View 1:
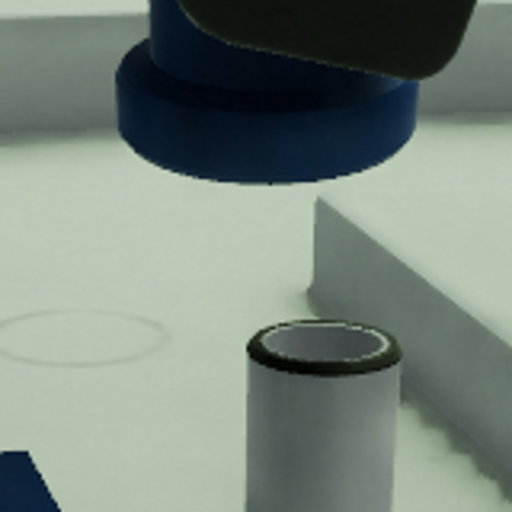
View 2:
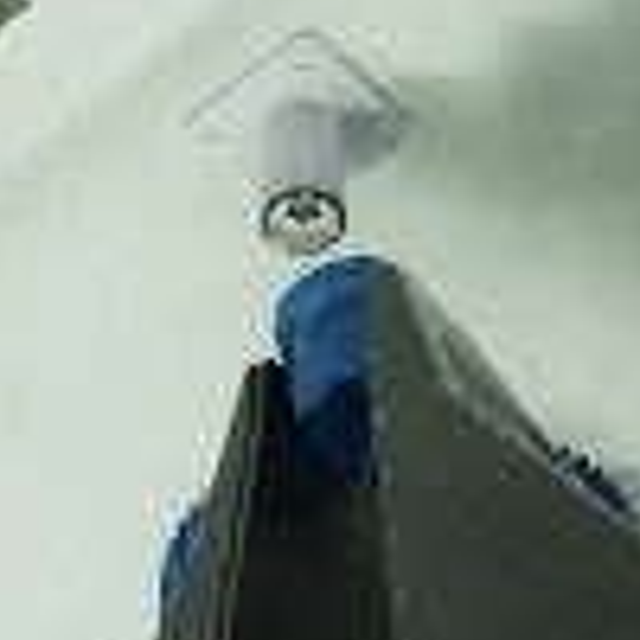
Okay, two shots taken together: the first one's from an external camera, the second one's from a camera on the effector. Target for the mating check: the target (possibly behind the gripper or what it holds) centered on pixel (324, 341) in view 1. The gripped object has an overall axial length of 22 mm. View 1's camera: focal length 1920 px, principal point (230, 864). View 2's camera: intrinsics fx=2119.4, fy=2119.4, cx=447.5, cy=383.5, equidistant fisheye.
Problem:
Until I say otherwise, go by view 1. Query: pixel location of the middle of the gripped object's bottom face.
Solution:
(266, 133)

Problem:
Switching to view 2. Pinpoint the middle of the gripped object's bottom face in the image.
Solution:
(349, 314)

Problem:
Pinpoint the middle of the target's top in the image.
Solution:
(303, 224)

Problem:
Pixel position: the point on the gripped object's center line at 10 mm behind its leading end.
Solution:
(367, 384)

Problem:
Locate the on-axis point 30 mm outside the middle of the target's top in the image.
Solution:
(311, 447)

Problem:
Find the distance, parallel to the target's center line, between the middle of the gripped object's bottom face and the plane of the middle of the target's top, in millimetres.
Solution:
11 mm

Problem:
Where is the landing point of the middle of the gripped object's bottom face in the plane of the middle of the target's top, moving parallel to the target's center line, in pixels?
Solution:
(345, 237)

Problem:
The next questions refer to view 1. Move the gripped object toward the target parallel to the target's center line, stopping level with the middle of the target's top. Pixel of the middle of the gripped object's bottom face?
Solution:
(261, 356)

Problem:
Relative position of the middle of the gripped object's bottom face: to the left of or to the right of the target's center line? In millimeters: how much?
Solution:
3 mm left

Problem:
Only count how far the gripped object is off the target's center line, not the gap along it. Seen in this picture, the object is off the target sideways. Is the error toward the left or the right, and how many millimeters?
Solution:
Toward the left, 3 mm

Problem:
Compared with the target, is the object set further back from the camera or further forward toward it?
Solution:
Further forward

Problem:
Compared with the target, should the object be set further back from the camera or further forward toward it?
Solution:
Further back

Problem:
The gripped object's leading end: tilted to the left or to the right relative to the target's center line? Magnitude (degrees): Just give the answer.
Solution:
1° right

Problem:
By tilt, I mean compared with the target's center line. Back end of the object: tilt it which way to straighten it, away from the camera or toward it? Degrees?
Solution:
Away from the camera, 8°

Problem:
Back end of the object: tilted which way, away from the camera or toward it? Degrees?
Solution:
Toward the camera, 8°

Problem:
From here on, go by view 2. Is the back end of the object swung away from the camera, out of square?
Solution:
No

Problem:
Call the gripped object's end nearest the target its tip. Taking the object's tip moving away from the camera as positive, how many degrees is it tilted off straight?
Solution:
3°
